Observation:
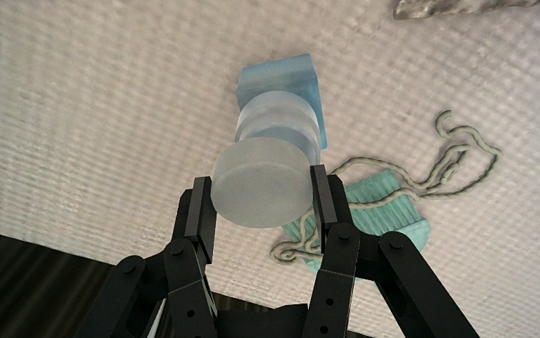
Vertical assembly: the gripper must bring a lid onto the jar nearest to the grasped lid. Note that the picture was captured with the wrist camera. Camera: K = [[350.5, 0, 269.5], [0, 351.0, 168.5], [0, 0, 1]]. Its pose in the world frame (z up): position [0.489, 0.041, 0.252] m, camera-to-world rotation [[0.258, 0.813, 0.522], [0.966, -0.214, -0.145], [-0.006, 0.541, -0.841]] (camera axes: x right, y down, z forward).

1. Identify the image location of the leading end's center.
(261, 172)
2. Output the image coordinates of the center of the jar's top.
(278, 161)
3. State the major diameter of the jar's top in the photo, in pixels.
84
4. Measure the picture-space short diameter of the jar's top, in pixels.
71
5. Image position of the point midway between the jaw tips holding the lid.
(261, 189)
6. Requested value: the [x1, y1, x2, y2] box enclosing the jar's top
[236, 123, 320, 194]
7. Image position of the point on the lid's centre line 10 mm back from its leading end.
(262, 187)
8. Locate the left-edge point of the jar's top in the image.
(235, 161)
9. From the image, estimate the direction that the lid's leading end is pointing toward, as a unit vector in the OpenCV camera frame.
[-0.03, -0.72, 0.70]
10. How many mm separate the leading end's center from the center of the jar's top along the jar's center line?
7 mm
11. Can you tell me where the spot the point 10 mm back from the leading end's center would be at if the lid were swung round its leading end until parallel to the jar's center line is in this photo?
(261, 183)
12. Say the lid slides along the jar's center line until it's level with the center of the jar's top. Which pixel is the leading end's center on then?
(262, 165)
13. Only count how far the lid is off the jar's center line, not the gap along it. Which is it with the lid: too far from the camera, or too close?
Too far from the camera, 3 mm.
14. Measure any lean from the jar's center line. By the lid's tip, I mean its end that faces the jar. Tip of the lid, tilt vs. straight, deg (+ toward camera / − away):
13°
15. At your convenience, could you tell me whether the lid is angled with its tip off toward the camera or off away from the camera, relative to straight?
Toward
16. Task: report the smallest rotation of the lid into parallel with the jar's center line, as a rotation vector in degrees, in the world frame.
[-1, -13, 0]
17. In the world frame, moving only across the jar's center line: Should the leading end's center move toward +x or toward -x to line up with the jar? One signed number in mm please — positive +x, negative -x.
0
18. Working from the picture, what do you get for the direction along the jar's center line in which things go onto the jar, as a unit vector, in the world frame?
[0.00, 0.00, -1.00]
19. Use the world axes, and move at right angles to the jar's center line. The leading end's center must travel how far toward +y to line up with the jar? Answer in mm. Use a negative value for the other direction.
9
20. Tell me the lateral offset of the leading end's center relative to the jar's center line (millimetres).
9
